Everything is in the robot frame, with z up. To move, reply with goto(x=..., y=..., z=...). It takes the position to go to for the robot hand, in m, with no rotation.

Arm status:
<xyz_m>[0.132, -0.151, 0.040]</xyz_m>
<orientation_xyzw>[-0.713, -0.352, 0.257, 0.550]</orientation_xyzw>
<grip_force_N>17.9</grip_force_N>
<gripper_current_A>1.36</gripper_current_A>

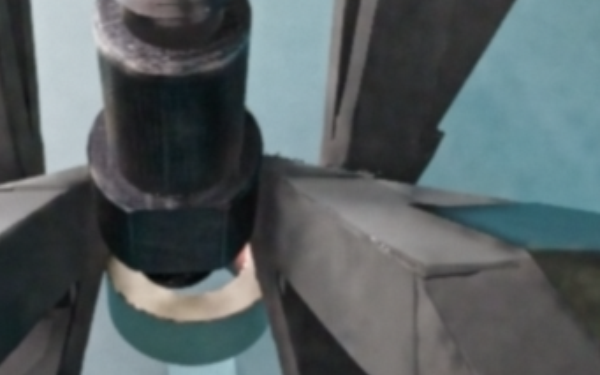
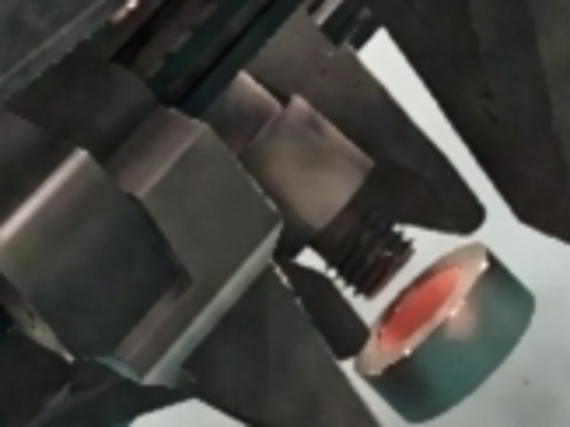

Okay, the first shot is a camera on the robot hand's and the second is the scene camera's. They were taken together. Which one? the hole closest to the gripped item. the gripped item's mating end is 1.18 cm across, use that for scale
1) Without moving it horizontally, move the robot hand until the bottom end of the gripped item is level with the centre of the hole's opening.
goto(x=0.132, y=-0.151, z=0.036)
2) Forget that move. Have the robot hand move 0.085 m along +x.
goto(x=0.217, y=-0.151, z=0.040)
